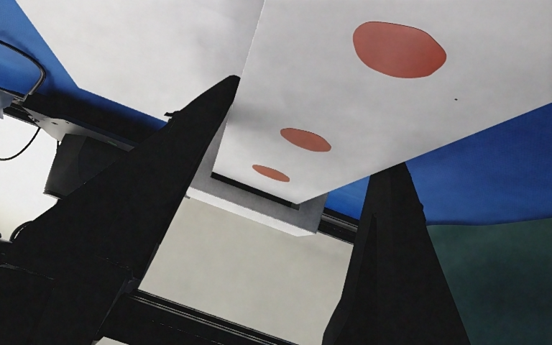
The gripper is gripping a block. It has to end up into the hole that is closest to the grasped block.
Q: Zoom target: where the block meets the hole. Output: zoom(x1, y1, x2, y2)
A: zoom(140, 0, 440, 300)
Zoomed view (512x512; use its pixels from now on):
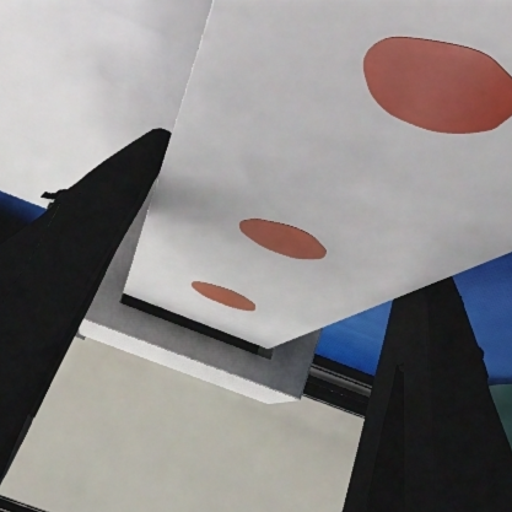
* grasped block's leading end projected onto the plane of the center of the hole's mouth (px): [201, 302]
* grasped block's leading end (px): [204, 300]
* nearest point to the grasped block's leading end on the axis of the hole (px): [207, 303]
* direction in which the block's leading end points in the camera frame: [-0.21, 0.18, 0.96]
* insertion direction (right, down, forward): [-0.21, 0.18, 0.96]
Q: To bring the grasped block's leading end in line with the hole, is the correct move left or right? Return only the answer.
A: right
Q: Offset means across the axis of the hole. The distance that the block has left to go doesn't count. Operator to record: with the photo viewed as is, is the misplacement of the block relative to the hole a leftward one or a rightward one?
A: Leftward
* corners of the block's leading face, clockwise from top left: [139, 250], [282, 307], [268, 349], [122, 292]
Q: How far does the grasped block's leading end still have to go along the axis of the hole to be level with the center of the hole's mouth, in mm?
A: Can't tell exactly from nearly end-on: about 0 to 21 mm. A side view would help.
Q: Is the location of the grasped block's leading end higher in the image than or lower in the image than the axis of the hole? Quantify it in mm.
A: higher, 1.3 mm
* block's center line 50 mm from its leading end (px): [234, 269]
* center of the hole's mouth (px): [205, 306]
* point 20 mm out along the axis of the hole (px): [215, 296]
